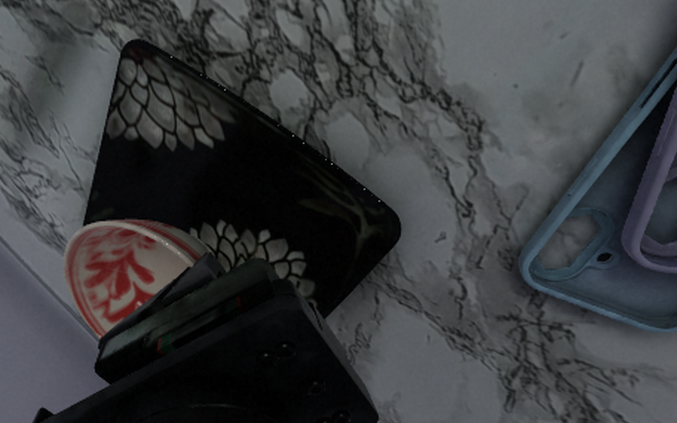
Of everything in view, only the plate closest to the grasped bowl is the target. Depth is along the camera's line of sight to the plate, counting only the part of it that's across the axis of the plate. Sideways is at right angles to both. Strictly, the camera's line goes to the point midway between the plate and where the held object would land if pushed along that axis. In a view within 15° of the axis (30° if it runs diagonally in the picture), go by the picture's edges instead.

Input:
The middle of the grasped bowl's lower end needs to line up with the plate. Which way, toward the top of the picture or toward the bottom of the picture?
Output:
Up
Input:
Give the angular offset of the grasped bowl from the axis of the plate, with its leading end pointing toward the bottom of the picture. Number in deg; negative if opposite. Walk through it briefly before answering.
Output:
Leading end at [188, 262]
30 mm back along its center line: [165, 285]
If it were straight, that would be at [164, 283]
The difference has a component of 1.8 px toward the bottom of the picture
At about 1.52 px/mm, that's 1.8 / 1.52 = 1.2 mm
Its back end leans asin(1.2 / 30) = 2° that way, so its leading end points toward the top of the picture
So: -2
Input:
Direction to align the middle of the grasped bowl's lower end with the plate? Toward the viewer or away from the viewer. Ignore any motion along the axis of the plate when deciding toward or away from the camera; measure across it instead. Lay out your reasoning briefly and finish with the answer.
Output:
Leading end at [188, 262], plate at [202, 244]
Gap along the axis ≈ 4.2 mm
Pushed straight in, it lands at [191, 259]
Its miss has a component of 18.2 px away from the viewer
Scale that way ≈ 1.02 px/mm
Offset = 18.2 / 1.02 = 17.8 mm
So: Toward
